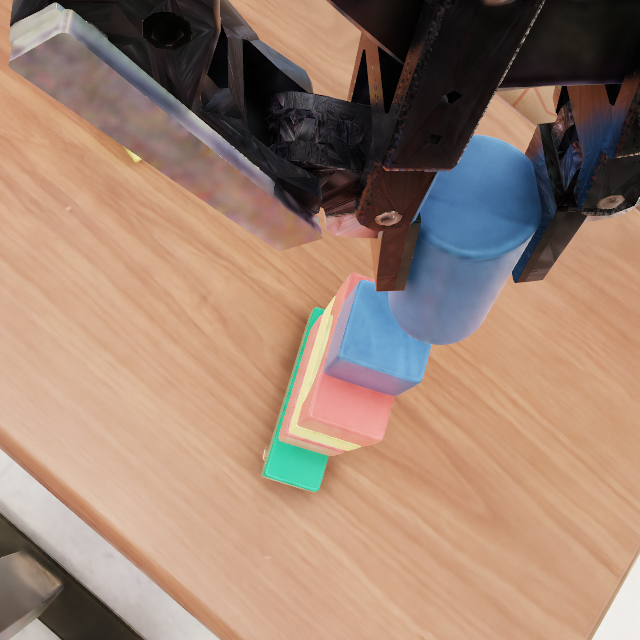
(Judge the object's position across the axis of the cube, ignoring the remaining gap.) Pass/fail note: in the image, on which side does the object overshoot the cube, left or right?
Right
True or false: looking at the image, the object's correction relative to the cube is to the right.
False
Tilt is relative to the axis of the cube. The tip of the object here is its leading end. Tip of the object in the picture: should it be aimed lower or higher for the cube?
higher
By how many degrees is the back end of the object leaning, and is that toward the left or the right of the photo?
12.1°, toward the left.
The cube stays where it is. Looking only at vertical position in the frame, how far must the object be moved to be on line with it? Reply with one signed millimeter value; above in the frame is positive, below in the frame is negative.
-3 mm
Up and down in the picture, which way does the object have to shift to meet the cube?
Down
